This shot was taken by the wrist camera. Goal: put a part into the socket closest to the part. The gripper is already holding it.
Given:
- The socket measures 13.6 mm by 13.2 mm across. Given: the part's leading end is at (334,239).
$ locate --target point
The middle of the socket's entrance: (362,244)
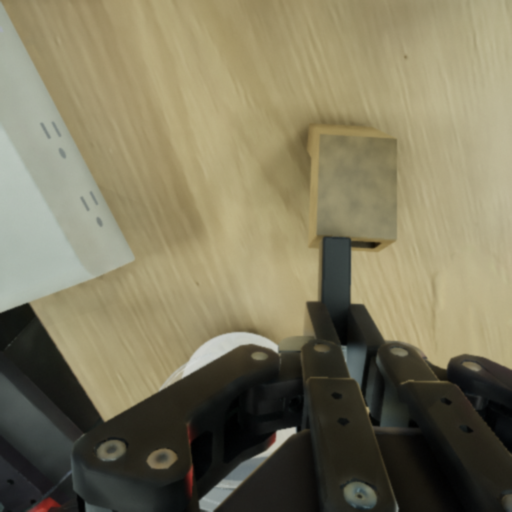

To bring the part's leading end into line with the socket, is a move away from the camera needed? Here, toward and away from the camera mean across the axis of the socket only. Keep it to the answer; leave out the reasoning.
yes
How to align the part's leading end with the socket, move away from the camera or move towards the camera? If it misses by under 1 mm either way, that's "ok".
away
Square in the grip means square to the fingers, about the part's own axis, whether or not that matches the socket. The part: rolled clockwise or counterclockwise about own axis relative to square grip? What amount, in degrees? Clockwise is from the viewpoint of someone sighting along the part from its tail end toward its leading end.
counterclockwise, 1°
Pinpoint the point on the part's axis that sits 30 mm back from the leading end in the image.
(333,314)
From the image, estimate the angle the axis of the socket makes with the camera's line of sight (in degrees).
78°
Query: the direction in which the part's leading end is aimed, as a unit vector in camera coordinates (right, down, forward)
[0.05, -0.98, 0.18]
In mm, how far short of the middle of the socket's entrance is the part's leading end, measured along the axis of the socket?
1.1 mm
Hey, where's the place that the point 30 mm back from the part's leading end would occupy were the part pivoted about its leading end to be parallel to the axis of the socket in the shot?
(333,314)
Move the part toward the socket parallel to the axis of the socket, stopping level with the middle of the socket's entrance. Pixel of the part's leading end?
(335,236)
